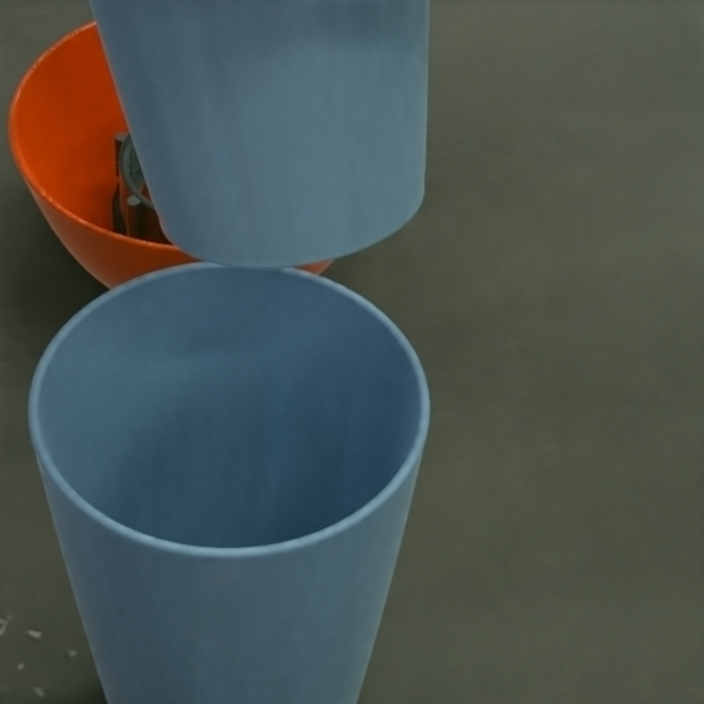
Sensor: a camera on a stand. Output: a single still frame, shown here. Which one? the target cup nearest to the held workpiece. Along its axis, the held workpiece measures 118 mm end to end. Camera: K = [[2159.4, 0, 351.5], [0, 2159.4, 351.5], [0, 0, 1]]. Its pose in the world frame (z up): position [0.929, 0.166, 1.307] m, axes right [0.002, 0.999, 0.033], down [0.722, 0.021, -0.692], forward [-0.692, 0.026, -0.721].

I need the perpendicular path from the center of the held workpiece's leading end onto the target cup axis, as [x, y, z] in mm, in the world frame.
[19.4, -12.5, 0.0]
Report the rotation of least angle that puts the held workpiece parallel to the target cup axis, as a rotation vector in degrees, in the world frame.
[-8, 15, 0]
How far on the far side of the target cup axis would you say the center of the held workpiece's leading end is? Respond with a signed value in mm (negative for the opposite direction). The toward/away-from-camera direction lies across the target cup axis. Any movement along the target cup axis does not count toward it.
+19
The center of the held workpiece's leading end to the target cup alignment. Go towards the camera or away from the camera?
towards
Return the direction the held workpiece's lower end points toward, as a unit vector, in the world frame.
[0.25, 0.14, -0.96]
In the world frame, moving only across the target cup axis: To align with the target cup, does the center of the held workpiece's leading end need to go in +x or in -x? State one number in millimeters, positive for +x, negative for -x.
+19
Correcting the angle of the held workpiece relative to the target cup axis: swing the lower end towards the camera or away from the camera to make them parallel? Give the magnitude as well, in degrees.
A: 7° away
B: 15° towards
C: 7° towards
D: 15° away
D
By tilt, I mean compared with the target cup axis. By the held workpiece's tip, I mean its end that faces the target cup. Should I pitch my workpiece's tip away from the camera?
Yes.
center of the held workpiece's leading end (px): (292, 204)
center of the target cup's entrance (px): (229, 397)
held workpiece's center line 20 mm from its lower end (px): (279, 117)
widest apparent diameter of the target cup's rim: 377 px
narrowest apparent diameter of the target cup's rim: 279 px
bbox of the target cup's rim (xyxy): [41, 265, 417, 545]
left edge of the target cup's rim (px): (38, 397)
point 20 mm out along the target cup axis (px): (229, 332)
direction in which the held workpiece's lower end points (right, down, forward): [0.11, 0.85, 0.52]
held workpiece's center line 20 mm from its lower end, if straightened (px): (293, 130)
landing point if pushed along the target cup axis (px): (289, 333)
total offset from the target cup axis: 23 mm
